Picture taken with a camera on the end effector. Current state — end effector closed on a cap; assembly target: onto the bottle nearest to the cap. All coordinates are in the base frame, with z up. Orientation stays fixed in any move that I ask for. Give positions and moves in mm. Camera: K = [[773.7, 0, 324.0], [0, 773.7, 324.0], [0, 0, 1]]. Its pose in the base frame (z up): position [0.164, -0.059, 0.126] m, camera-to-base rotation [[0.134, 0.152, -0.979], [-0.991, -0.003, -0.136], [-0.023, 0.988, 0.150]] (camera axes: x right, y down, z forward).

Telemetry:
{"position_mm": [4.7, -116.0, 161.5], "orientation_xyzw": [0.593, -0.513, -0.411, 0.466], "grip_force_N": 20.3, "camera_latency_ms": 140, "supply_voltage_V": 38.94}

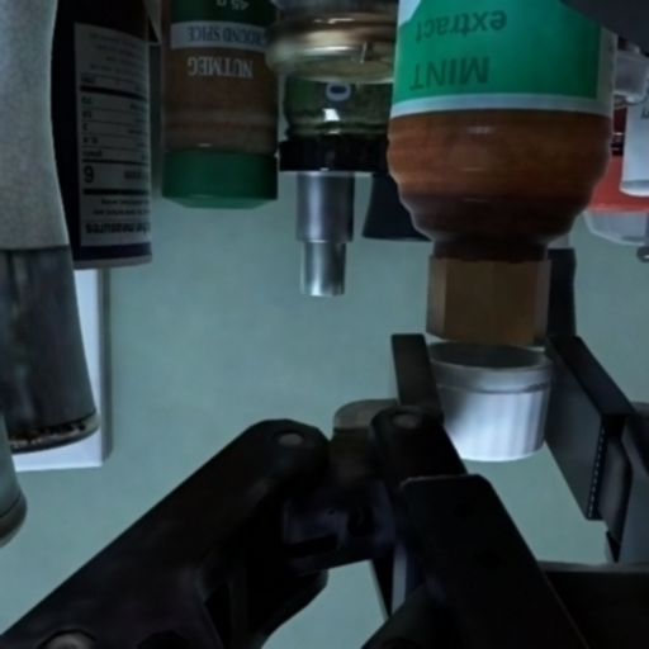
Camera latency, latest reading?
140 ms
